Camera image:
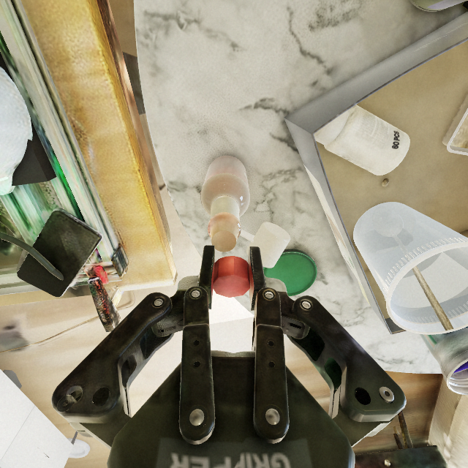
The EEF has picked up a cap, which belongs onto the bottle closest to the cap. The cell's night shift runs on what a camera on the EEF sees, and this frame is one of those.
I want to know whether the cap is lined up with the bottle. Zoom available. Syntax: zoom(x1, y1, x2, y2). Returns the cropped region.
zoom(170, 190, 270, 290)
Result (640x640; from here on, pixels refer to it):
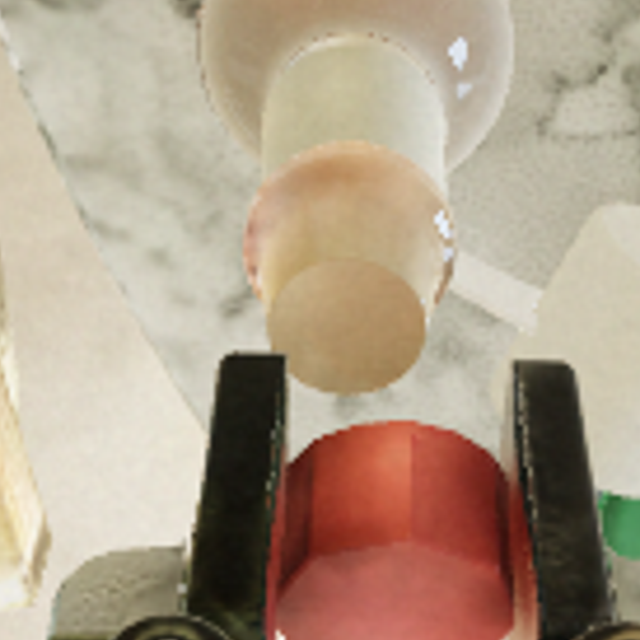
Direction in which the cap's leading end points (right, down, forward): [0.00, -0.68, 0.73]
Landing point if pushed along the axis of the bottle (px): (393, 387)
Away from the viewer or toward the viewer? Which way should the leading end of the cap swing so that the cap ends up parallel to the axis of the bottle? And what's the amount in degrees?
Away, 15°
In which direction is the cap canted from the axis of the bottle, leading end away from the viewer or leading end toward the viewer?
Toward
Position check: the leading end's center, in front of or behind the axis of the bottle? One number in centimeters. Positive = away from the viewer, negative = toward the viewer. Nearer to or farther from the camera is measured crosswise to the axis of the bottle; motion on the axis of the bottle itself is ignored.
0.8
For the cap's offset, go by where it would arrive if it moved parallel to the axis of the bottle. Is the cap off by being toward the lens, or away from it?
Away from the lens, 8 mm.
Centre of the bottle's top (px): (347, 329)
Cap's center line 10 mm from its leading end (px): (393, 578)
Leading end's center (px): (393, 499)
